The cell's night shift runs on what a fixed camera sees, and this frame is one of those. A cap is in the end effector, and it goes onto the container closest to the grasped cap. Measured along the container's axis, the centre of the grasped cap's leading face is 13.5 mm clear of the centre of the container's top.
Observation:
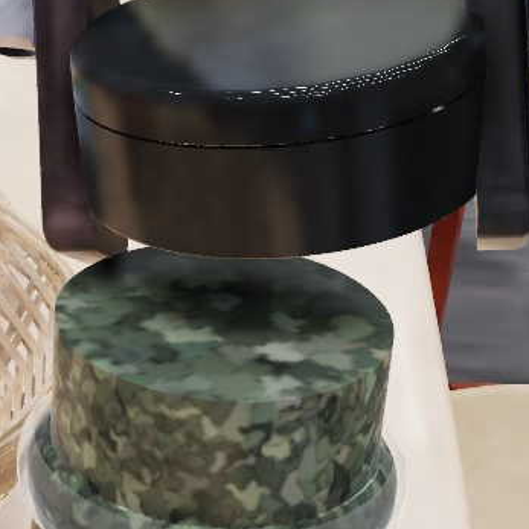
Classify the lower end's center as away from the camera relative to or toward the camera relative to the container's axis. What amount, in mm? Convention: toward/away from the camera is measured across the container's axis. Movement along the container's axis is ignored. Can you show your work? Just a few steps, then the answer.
Lower end at (285,175), container at (224,315)
Gap along the axis ≈ 13.5 mm
Pushed straight on, it lands at (276,272)
Its miss has a component of 47.4 px away from the camera
Scale that way ≈ 3.62 px/mm
Offset = 47.4 / 3.62 = 13.1 mm
Answer: 13.1 mm away
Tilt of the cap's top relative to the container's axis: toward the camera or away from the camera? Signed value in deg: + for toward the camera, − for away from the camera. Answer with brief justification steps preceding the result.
Lower end at (285,175)
10 mm back along its center line: (279,99)
If it were straight, that would be at (292,99)
The difference has a component of 0.4 px away from the camera
At about 2.93 px/mm, that's 0.4 / 2.93 = 0.1 mm
Its top leans asin(0.1 / 10) = 1° that way, so its lower end points toward the camera
Answer: -1
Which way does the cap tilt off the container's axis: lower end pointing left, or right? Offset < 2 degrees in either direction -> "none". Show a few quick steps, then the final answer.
Lower end at (285,175)
10 mm back along its center line: (279,99)
If it were straight, that would be at (292,99)
The difference has a component of 12.9 px left
At about 8.24 px/mm, that's 12.9 / 8.24 = 1.6 mm
Its top leans asin(1.6 / 10) = 9° that way, so its lower end points right
Answer: Right
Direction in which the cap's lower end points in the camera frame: [0.11, 0.89, 0.44]
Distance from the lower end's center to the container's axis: 14.4 mm
